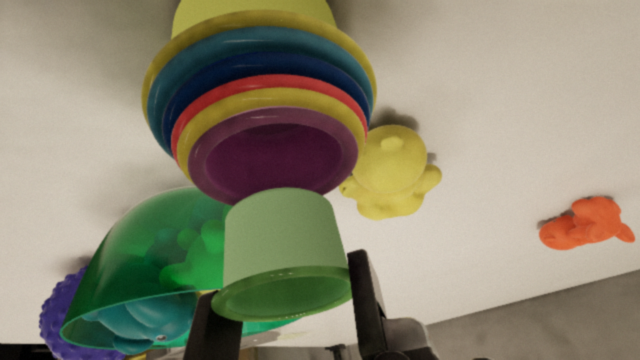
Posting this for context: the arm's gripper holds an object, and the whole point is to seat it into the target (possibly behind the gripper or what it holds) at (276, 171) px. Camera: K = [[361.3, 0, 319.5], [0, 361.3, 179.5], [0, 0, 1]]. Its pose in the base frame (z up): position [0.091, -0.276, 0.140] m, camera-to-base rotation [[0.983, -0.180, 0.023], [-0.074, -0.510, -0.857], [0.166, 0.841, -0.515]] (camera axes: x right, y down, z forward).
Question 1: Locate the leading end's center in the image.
(279, 213)
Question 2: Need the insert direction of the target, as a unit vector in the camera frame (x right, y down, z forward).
[-0.17, -0.84, 0.51]
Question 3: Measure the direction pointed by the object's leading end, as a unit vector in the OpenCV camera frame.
[-0.16, -0.81, 0.56]
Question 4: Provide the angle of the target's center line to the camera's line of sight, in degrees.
57
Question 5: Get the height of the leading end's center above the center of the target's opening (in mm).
2
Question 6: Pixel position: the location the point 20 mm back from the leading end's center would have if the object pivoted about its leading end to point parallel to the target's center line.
(285, 259)
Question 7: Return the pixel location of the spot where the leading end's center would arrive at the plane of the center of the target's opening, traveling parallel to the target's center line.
(279, 210)
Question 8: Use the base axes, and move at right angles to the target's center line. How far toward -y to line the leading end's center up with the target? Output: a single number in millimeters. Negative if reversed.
-30
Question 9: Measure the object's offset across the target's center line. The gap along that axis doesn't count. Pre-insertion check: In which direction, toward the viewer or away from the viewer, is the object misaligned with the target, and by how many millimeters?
Away from the viewer, 30 mm
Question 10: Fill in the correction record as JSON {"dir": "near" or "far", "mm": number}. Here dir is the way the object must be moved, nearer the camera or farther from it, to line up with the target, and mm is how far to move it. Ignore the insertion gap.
{"dir": "near", "mm": 30}
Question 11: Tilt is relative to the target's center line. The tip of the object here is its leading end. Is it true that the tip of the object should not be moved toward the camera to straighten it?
No
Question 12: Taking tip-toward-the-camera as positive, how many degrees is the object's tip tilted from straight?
-3 degrees
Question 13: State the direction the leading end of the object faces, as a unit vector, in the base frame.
[0.00, -0.05, -1.00]
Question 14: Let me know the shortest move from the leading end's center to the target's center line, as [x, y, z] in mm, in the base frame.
[4.3, 29.8, 0.0]
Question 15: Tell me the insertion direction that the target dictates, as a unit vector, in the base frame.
[0.00, 0.00, -1.00]
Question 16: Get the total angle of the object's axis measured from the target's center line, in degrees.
3
